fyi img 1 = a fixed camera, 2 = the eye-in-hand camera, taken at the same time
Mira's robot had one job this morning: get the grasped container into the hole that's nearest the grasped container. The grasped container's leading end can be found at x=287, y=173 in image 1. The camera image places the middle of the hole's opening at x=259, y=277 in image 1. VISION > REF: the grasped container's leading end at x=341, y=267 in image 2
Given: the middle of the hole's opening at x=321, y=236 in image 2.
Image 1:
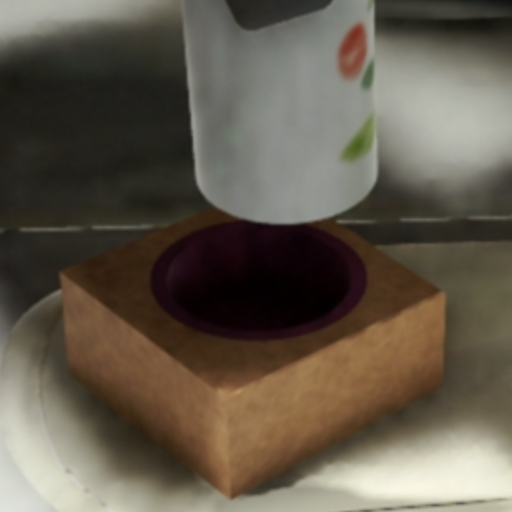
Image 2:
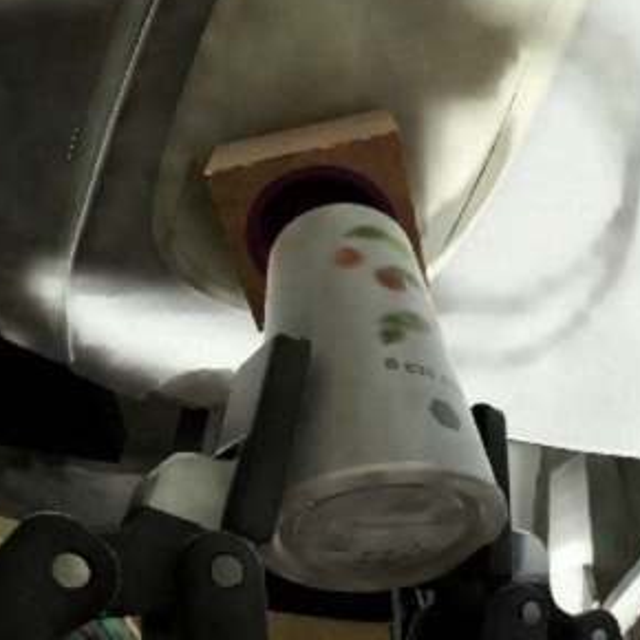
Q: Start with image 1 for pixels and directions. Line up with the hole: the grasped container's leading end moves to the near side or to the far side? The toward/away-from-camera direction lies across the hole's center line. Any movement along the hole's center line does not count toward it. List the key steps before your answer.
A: Image 1: leading end at x=287, y=173, hole at x=259, y=277
Image 2: leading end at x=341, y=267, hole at x=321, y=236
Let g be the gap along the axis, d the offset away from image 1's camera, and s the offset to the right in image 1
s ≈ 6.9 mm
In image 1 it looks 23.8 mm out along the axis: 0.83 g + 0.56 d = 23.8
In image 2 it looks 5.2 mm across the axis (right is positive): -0.89 d + 0.45 s = 5.2
Solving: g = 30.3 mm, d = -2.4 mm
Answer: Far side
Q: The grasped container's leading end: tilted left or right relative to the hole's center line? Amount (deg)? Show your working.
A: Leading end at x=287, y=173
30 mm back along its center line: x=281, y=59
If it were straight, that would be at x=285, y=56
The difference has a component of 4.3 px left
At about 4.57 px/mm, that's 4.3 / 4.57 = 0.9 mm
Its rear end leans asin(0.9 / 30) = 2° that way, so its leading end points right
Answer: 2° right
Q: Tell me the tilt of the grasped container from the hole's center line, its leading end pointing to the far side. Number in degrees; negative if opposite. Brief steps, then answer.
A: Leading end at x=287, y=173
30 mm back along its center line: x=281, y=59
If it were straight, that would be at x=285, y=56
The difference has a component of 2.6 px to the near side
At about 2.21 px/mm, that's 2.6 / 2.21 = 1.2 mm
Its rear end leans asin(1.2 / 30) = 2° that way, so its leading end points to the far side
Answer: 2
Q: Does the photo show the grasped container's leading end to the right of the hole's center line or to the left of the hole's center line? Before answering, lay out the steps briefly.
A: Leading end at x=287, y=173, hole at x=259, y=277
Gap along the axis ≈ 30.4 mm
Pushed straight in, it lands at x=288, y=283
Its miss has a component of 29.2 px right
Scale that way ≈ 4.24 px/mm
Offset = 29.2 / 4.24 = 6.9 mm
Answer: Right
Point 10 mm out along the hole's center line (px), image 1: x=258, y=242
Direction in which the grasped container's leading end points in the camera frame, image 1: [-0.04, 0.77, 0.64]
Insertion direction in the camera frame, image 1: [-0.07, 0.79, 0.61]
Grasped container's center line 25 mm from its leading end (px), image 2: x=349, y=321
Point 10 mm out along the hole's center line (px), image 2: x=322, y=250
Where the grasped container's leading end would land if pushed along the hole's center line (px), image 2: x=336, y=222
